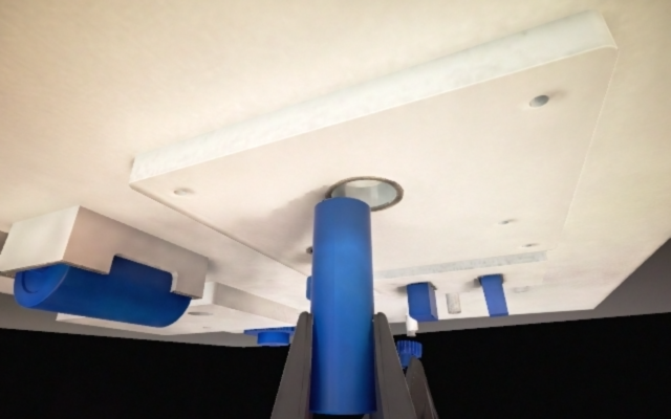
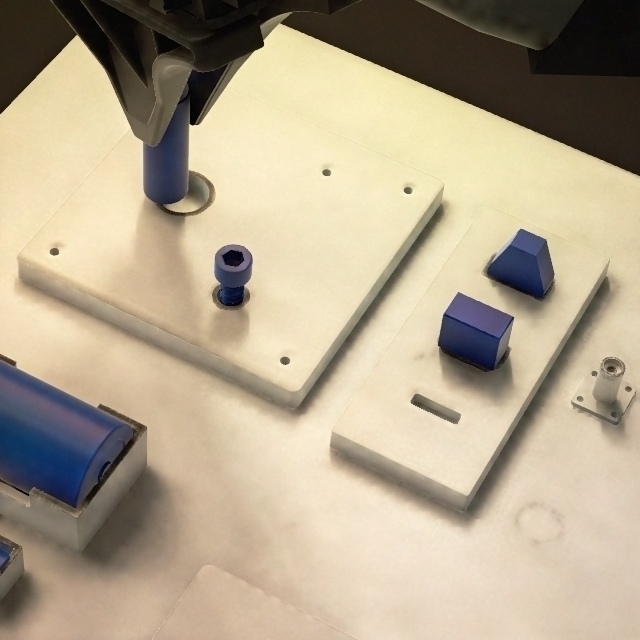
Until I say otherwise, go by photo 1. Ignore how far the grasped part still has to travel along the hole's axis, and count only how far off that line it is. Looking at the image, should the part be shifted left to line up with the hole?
No
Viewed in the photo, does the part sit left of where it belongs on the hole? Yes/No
Yes
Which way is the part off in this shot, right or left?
It's off to the left.
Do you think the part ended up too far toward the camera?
Yes
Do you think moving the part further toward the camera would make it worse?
Yes
